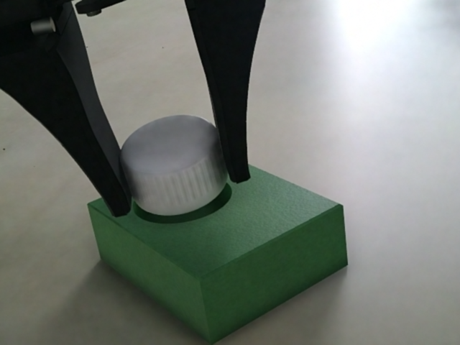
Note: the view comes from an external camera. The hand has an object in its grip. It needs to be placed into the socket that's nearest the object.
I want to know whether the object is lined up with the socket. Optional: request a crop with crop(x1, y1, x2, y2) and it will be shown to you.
crop(110, 110, 280, 280)
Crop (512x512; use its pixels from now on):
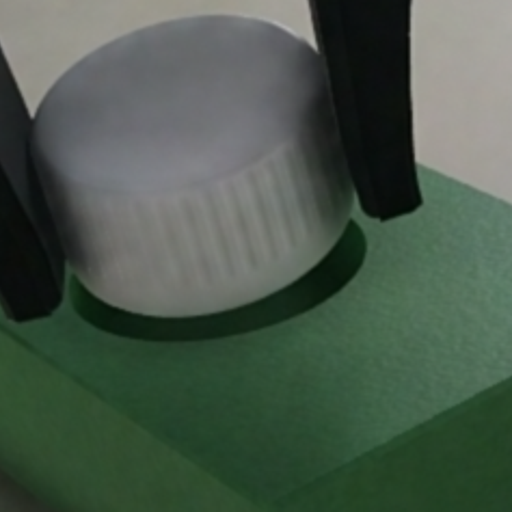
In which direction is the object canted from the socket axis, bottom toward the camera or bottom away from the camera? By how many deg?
Away, 13°
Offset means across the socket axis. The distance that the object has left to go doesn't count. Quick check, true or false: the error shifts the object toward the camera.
True
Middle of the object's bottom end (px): x=211, y=216
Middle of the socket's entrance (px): x=217, y=264
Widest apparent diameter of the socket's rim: 302 px
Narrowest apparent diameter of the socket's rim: 136 px
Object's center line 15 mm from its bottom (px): x=181, y=119
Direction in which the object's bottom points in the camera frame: [0.19, 0.76, 0.62]
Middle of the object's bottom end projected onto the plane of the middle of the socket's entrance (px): x=224, y=287
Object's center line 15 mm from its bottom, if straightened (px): x=190, y=104
